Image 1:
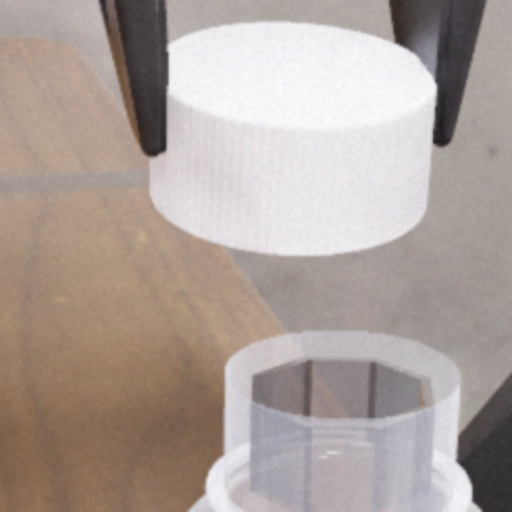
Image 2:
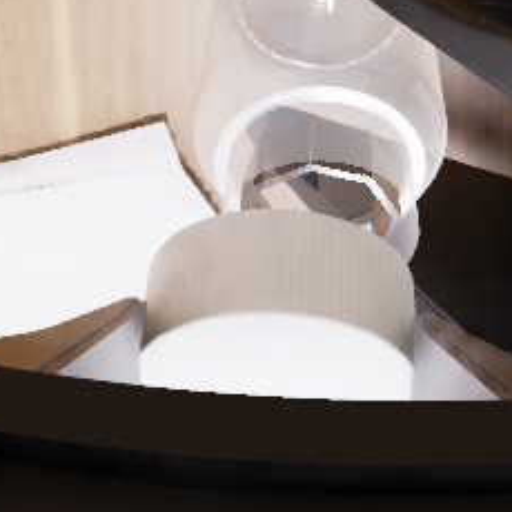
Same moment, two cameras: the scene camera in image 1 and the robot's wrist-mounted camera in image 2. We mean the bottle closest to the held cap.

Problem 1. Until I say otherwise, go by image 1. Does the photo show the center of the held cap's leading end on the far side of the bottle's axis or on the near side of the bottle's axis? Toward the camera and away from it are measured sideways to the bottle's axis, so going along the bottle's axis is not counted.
Far side

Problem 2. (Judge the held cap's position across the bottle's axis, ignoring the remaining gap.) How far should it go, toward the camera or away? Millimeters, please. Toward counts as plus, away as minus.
+7.3 mm

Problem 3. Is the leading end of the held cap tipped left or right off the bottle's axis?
Left

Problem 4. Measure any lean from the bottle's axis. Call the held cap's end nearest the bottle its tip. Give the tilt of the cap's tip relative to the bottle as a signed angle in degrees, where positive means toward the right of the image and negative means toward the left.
-2°

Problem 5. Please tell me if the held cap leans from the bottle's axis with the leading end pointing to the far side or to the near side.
Far side

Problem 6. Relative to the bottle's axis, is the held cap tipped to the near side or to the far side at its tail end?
Near side
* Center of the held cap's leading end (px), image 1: (289, 194)
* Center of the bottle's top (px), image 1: (341, 389)
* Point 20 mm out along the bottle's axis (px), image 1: (345, 249)
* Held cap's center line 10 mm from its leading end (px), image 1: (292, 125)
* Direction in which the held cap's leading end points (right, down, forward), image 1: [-0.09, 0.88, 0.47]
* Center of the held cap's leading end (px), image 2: (280, 289)
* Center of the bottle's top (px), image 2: (318, 224)
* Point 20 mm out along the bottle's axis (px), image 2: (317, 308)
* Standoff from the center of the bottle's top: 25.2 mm
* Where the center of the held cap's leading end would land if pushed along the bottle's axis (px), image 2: (286, 181)
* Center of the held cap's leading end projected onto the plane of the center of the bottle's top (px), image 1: (286, 368)
